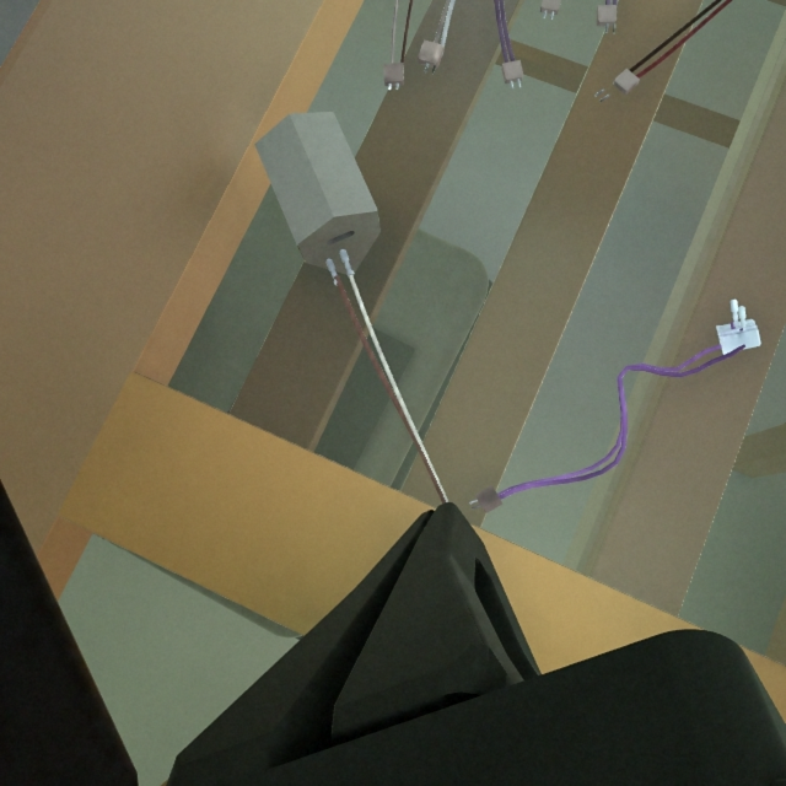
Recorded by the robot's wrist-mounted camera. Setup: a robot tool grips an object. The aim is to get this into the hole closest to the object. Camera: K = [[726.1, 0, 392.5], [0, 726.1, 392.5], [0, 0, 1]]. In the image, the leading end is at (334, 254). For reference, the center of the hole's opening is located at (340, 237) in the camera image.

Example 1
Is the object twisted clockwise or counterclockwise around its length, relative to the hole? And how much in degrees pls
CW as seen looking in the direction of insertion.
counterclockwise, 31.0°
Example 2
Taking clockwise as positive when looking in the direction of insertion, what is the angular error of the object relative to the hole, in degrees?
-31.0°
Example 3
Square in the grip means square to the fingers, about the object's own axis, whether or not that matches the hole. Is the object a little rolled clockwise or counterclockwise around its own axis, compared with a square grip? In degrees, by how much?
counterclockwise, 10.4°
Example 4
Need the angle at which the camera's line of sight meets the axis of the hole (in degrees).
65.7°
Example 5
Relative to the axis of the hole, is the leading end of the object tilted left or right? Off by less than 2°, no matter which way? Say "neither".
neither
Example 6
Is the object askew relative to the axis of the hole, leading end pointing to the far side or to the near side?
far side
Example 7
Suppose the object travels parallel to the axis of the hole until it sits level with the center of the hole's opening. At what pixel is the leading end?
(329, 242)
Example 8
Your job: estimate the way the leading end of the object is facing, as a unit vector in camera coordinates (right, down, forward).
[-0.37, -0.88, 0.29]
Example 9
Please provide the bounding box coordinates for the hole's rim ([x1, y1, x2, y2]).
[326, 230, 354, 244]
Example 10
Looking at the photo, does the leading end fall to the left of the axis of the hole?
yes
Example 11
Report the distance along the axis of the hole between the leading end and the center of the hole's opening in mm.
3.5 mm
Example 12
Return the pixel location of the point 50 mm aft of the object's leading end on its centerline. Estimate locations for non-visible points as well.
(410, 433)
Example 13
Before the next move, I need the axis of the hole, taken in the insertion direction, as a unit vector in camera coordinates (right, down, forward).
[-0.39, -0.90, 0.20]
